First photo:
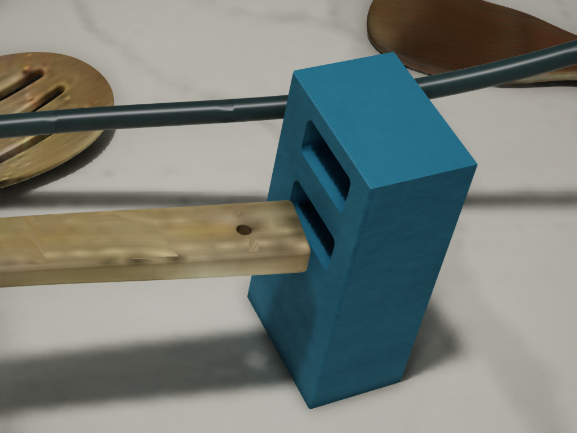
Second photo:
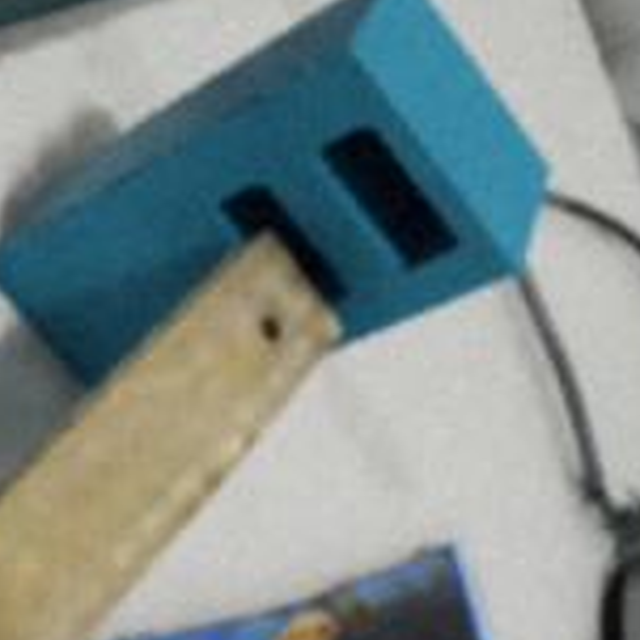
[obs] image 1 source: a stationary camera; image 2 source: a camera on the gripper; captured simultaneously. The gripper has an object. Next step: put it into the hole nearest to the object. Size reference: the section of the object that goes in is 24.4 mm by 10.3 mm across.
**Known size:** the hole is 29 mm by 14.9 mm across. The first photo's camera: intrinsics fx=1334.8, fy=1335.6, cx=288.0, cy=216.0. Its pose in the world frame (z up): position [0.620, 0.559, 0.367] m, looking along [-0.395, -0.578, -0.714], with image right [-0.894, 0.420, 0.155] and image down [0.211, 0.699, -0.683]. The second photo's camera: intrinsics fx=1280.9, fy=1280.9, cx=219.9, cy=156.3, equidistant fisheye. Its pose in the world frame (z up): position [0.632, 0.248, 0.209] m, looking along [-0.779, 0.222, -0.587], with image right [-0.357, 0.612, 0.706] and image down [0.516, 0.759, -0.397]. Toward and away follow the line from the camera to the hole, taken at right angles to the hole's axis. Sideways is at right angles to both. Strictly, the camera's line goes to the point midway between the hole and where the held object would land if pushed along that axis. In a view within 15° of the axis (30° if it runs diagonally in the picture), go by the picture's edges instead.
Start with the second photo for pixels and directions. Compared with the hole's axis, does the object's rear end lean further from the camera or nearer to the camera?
nearer
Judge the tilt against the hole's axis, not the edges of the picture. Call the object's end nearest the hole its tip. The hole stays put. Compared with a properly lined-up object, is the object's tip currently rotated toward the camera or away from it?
The tip is rotated 5.6° away from the camera.
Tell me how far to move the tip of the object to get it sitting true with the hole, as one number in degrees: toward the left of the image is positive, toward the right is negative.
9.2°
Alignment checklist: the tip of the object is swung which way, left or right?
right
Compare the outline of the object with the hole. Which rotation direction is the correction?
Clockwise
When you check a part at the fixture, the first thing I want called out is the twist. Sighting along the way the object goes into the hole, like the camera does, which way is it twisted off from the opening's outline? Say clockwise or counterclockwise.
counterclockwise
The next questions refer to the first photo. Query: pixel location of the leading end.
[300, 235]
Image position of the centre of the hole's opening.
[310, 224]
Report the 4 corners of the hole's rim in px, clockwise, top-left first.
[295, 176], [335, 240], [327, 273], [287, 208]
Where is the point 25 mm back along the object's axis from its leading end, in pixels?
[222, 241]
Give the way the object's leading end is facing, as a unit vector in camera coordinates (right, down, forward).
[0.96, -0.07, 0.29]
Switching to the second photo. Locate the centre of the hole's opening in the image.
[279, 252]
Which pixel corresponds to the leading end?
[291, 287]
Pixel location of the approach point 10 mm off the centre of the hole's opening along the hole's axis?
[261, 283]
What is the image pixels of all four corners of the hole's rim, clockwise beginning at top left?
[204, 210], [261, 180], [353, 294], [295, 320]
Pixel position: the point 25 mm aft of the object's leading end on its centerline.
[231, 352]
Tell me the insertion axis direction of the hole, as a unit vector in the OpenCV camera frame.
[0.36, -0.52, 0.78]
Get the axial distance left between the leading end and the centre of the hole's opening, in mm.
6.3
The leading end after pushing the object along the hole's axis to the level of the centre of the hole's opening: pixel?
[302, 267]
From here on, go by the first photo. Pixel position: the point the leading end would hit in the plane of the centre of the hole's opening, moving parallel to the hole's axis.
[318, 230]
